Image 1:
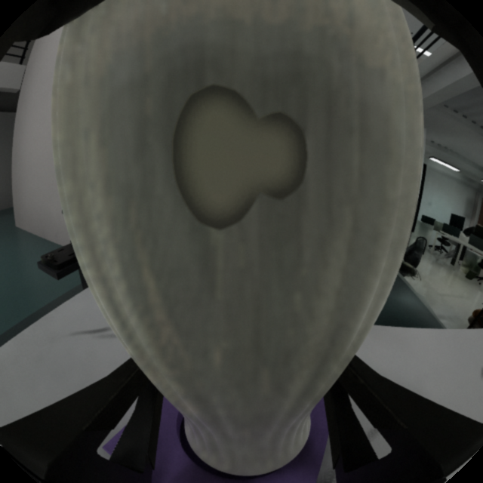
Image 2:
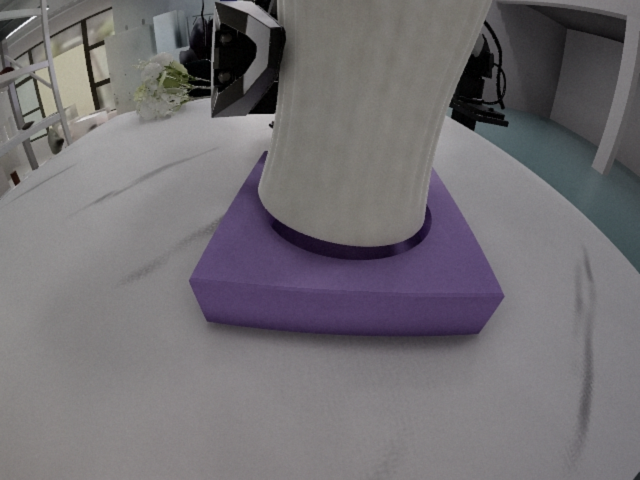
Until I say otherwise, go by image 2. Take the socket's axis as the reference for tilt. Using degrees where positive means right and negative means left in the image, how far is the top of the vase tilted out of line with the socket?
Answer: 6°
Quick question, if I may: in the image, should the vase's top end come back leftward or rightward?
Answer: It should come back 6° leftward.
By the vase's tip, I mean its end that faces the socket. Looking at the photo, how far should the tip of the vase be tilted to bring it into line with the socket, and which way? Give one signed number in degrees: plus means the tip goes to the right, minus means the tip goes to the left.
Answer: 6°
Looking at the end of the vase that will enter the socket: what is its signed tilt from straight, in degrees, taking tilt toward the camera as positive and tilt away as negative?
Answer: 3°
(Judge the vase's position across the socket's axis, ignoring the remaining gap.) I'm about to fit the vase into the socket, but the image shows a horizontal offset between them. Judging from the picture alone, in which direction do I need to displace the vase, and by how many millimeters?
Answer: Right, 3 mm.
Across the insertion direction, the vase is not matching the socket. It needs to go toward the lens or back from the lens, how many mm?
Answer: Back from the lens, 2 mm.
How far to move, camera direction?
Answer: 2 mm away from the camera.
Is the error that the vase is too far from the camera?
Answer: No
